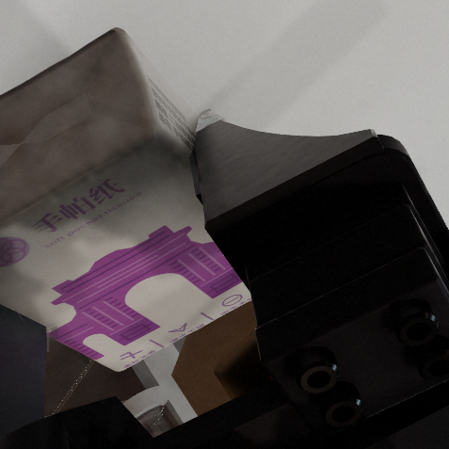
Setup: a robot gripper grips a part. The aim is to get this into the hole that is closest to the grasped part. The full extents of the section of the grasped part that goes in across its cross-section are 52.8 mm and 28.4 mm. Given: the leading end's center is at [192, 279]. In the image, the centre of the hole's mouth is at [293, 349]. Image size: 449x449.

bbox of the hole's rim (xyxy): [210, 263, 380, 440]
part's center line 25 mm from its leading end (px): [145, 243]
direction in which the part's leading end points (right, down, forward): [0.39, 0.50, 0.77]
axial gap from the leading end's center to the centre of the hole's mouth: 94.9 mm
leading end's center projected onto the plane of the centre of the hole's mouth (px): [313, 341]

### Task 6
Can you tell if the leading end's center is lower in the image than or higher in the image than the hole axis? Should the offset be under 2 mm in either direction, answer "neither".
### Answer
higher

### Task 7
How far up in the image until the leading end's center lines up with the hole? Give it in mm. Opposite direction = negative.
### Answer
-5.3

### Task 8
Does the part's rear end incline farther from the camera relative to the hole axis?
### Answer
yes

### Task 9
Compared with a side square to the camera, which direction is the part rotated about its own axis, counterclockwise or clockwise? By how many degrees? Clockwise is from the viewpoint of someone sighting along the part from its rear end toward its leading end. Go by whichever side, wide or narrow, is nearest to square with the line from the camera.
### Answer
28.6° clockwise

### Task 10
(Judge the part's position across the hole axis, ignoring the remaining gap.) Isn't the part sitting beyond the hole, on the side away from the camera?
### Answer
No

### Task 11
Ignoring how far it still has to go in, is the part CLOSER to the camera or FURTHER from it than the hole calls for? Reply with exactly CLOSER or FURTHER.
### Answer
CLOSER

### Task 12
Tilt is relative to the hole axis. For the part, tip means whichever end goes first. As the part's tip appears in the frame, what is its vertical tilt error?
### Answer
Tip tilted down

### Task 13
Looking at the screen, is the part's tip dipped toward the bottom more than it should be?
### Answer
Yes

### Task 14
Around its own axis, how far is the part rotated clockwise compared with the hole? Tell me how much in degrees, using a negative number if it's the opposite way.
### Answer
13.5

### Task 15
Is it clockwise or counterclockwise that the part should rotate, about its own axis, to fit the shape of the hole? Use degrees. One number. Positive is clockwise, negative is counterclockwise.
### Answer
-13.5
